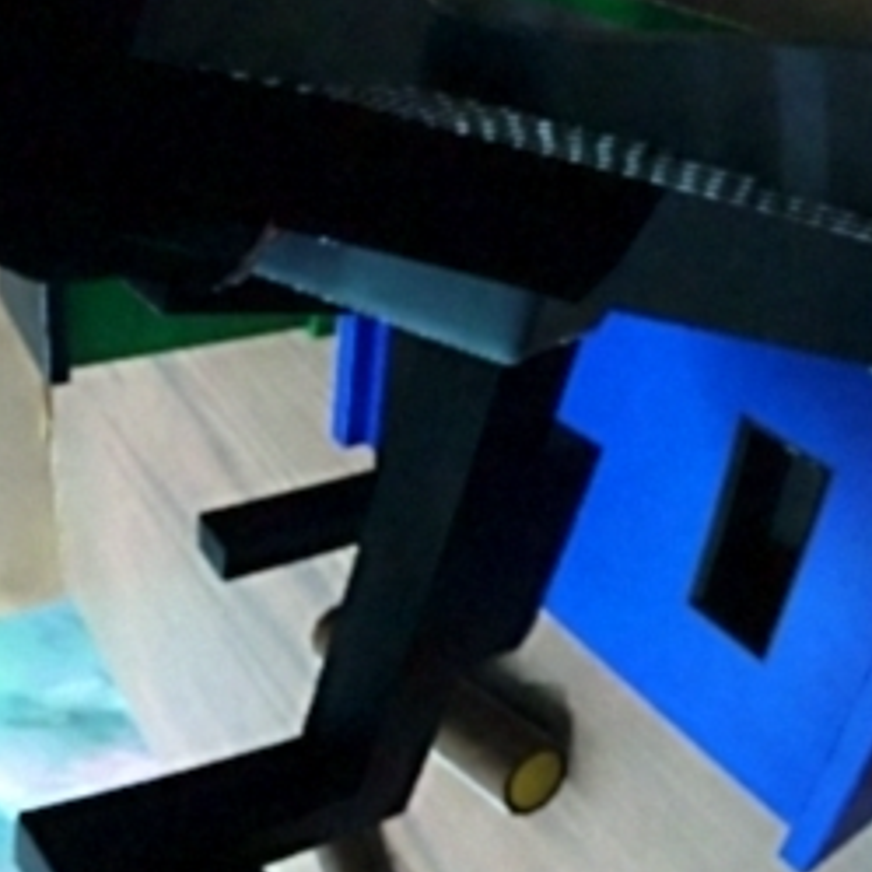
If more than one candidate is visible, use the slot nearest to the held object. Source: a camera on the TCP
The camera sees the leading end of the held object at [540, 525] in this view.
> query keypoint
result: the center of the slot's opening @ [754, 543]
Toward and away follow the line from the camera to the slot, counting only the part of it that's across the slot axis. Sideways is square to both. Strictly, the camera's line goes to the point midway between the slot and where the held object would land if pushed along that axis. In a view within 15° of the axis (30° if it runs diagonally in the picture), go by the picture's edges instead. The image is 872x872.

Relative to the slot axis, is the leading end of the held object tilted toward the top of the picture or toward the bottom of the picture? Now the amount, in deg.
3° down

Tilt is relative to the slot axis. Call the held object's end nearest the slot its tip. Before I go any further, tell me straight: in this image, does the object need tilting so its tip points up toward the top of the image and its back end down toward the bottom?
Yes

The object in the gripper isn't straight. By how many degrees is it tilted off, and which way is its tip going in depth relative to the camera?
14°, tip away from the camera

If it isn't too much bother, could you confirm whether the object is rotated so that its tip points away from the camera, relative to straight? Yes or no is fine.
Yes

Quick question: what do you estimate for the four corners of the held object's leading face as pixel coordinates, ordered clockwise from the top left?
[545, 403], [611, 444], [534, 640], [477, 594]

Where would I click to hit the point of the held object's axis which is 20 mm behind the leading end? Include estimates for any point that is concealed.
[361, 565]

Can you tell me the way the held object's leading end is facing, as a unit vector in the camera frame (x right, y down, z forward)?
[0.73, 0.02, 0.68]

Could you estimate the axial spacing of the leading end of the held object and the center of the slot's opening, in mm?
23.7

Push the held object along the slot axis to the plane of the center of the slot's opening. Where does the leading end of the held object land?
[724, 458]

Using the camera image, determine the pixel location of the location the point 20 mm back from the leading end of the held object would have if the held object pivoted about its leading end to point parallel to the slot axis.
[333, 592]

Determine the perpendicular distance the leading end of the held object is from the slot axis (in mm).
9.0
